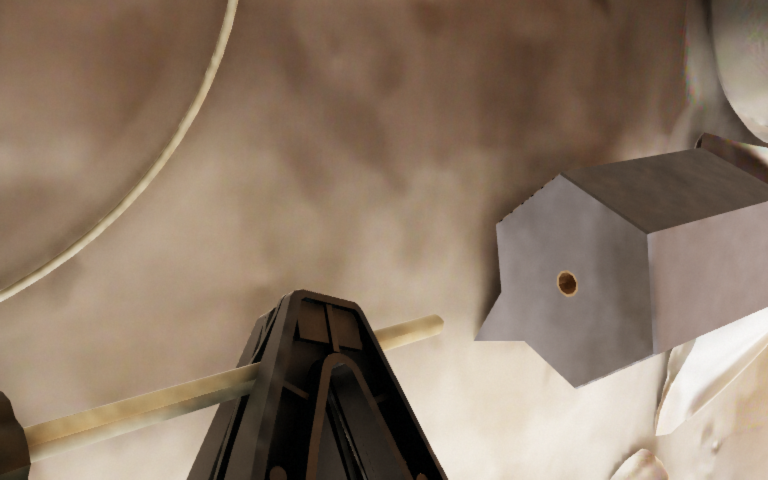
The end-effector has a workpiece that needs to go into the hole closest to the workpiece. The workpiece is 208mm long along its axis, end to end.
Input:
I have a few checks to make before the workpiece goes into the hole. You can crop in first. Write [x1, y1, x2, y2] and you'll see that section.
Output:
[310, 120, 670, 480]
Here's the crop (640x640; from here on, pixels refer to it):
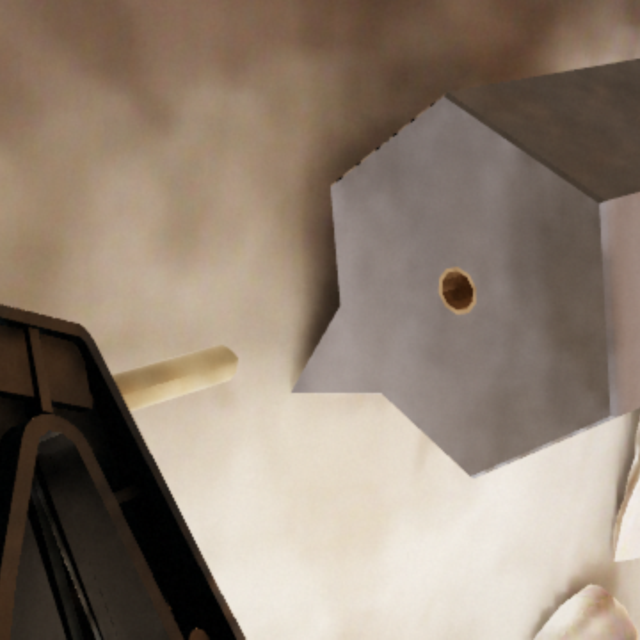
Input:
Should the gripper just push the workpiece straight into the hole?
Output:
Not yet. Swing the workpiece's rear end 15° to the far side, pivoting on its leading end. Shift the workpiece 4.1 mm to the near side. Then guide it straight in.
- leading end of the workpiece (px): (238, 358)
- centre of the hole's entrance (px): (457, 290)
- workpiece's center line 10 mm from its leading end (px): (179, 375)
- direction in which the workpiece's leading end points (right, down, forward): [0.65, -0.09, 0.75]
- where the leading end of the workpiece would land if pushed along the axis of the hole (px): (433, 298)
